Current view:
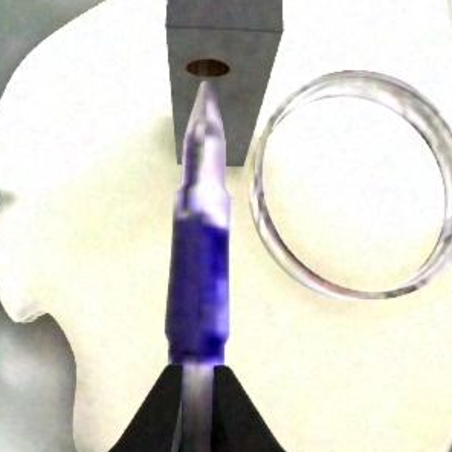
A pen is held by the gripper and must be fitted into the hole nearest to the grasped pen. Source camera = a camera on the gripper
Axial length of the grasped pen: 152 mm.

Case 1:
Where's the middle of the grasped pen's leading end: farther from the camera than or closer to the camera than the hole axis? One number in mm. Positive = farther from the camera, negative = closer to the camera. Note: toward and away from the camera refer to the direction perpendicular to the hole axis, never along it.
-3.2

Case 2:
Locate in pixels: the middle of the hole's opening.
[207, 68]

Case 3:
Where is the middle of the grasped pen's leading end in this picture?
[207, 83]

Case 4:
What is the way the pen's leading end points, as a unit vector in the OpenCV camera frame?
[0.03, -0.97, 0.25]

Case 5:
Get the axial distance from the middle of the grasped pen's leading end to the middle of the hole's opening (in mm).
5.3 mm

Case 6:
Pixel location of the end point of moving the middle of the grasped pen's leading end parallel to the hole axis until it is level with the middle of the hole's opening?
[207, 62]

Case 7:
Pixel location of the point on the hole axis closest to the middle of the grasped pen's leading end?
[207, 89]
